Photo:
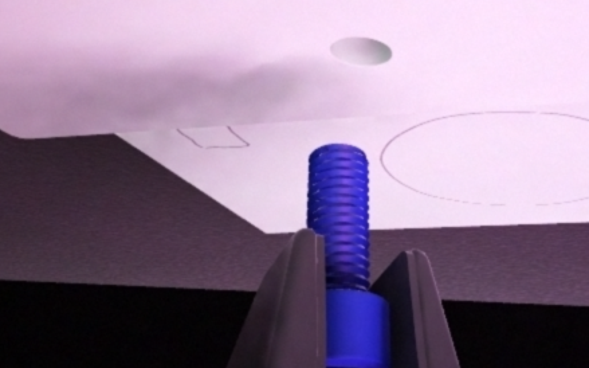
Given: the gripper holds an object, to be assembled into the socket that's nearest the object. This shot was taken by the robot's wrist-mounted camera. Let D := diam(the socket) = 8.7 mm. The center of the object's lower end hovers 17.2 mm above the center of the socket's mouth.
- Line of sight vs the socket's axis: 62 deg
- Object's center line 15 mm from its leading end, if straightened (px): (327, 272)
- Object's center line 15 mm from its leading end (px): (337, 266)

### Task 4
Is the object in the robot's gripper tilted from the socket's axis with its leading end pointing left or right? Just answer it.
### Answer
Left

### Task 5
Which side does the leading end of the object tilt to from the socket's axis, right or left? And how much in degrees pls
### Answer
4 deg left

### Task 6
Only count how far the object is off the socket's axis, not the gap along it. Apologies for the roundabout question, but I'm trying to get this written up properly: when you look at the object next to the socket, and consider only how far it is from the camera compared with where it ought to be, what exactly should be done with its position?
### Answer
Move it farther from the camera

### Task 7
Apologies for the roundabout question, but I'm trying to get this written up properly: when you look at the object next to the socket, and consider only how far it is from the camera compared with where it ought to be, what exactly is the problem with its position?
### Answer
It's too close to the camera
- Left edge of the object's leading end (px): (308, 158)
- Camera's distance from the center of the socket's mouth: 11.8 cm

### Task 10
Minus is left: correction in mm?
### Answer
1.7 mm

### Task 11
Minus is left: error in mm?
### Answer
-1.7 mm
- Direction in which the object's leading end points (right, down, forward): [-0.07, -0.81, 0.59]
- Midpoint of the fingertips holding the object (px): (348, 265)
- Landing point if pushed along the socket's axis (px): (350, 44)

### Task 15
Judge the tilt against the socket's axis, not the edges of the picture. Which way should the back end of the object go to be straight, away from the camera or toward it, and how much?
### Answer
Away from the camera, 9 degrees.

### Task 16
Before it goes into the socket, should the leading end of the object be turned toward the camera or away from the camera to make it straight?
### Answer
toward
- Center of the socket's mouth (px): (361, 52)
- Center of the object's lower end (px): (338, 158)
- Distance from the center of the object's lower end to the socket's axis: 2.7 mm
